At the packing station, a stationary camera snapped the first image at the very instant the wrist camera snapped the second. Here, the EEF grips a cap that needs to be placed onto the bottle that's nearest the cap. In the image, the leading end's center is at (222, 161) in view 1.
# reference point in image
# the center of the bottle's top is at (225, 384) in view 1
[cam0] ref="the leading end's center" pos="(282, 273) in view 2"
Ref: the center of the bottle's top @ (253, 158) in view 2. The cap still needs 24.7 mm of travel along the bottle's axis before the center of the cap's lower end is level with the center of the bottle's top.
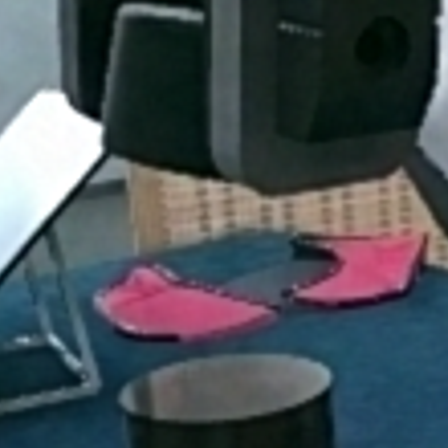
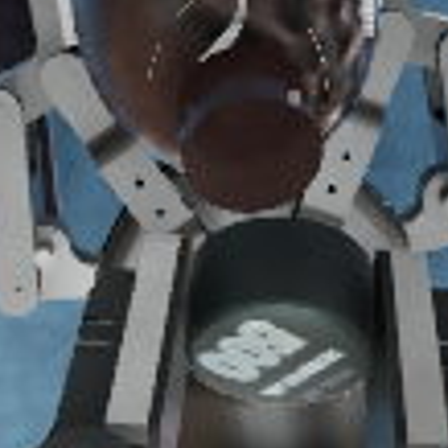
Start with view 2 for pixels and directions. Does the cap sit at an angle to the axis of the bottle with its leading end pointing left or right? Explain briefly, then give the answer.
Leading end at (282, 273)
10 mm back along its center line: (279, 327)
If it were straight, that would be at (291, 318)
The difference has a component of 12.9 px left
At about 6.8 px/mm, that's 12.9 / 6.8 = 1.9 mm
Its back end leans asin(1.9 / 10) = 11° that way, so its leading end points right
Answer: Right

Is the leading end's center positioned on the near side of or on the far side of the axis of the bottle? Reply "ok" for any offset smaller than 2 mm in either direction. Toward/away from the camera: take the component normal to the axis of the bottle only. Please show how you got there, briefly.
View 2: leading end at (282, 273), bottle at (253, 158)
View 1: leading end at (222, 161), bottle at (225, 384)
Let g be the gap along the axis, d the offset away from view 2's camera, and s the offset to the right in view 2
s ≈ 1.2 mm
In view 2 it looks 18.0 mm out along the axis: 0.59 g + 0.81 d = 18.0
In view 1 it looks 24.7 mm out along the axis: 0.95 g + 0.2 d + 0.23 s = 24.7
Solving: g = 24.8 mm, d = 4.1 mm
Answer: Far side

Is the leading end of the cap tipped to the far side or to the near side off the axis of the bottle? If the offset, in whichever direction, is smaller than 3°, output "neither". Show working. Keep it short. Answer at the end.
If it were straight, the cap would be seen about 43° from end-on
It's seen about 54° from end-on
Its back end leans 54 - 43 = 11° to the far side, so its leading end points to the near side
Answer: Near side
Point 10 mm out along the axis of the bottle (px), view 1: (215, 299)
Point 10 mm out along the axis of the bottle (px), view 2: (259, 194)
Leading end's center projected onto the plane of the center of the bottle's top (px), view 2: (263, 176)
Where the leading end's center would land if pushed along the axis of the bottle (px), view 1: (244, 372)

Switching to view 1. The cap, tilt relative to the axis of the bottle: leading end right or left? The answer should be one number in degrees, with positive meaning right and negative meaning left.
-15

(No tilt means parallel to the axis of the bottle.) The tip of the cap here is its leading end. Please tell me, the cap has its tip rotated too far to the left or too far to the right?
Too far to the left.
